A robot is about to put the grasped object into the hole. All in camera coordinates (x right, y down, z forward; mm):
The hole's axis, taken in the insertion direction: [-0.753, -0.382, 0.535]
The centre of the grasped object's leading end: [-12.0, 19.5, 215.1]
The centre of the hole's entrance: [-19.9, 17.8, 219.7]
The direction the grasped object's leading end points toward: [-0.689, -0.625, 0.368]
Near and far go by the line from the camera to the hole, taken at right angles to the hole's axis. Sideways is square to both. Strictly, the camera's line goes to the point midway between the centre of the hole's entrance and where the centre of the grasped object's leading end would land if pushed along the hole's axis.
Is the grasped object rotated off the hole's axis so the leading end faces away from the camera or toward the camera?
Toward
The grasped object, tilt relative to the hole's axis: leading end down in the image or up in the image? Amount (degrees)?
Up, 13°
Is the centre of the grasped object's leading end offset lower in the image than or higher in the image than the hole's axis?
Higher
